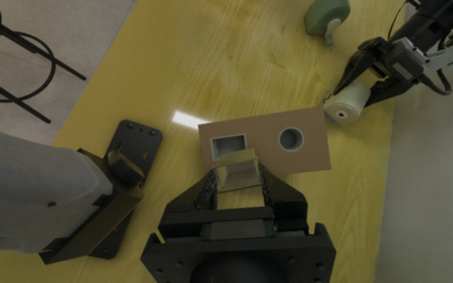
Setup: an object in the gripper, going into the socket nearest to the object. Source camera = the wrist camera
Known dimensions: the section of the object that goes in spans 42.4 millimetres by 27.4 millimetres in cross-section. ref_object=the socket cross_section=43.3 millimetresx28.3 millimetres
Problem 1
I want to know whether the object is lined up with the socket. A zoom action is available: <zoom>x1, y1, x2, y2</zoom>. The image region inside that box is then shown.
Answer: <zoom>200, 120, 320, 240</zoom>
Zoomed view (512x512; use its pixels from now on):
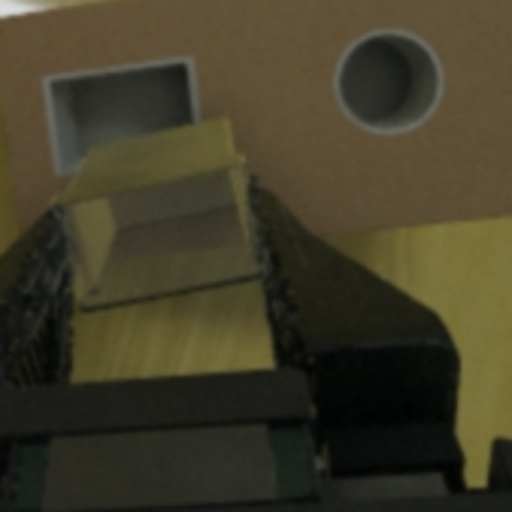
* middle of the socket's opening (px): (123, 116)
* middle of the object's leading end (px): (170, 174)
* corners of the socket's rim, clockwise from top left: (49, 80), (186, 61), (198, 153), (61, 170)
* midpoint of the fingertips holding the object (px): (160, 214)
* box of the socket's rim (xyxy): [49, 61, 198, 170]
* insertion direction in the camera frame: [0.13, -0.03, 0.99]
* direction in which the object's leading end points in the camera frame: [0.12, -0.17, 0.98]
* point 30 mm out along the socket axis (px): (110, 123)
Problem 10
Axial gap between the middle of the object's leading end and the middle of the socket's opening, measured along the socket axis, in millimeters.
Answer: Hard to tell when looking along the axis: about 0 to 22 mm. A side view would settle it.
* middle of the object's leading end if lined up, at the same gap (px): (121, 117)
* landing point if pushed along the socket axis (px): (171, 172)
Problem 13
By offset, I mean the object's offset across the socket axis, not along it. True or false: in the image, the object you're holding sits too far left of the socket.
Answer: False
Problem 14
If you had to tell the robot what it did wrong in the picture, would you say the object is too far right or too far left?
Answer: I'd say it's too far right.
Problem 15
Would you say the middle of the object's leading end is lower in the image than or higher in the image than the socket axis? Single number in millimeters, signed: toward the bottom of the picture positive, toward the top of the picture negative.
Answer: 17.0
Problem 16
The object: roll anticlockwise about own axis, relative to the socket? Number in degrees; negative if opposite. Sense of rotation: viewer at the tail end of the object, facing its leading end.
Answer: 6
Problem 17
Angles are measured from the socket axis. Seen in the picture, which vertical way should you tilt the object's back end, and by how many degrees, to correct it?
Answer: Up, 8°
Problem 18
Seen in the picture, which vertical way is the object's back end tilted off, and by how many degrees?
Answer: Down, 8°
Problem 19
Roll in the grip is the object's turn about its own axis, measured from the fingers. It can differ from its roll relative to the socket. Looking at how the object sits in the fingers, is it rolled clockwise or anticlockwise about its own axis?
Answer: anticlockwise
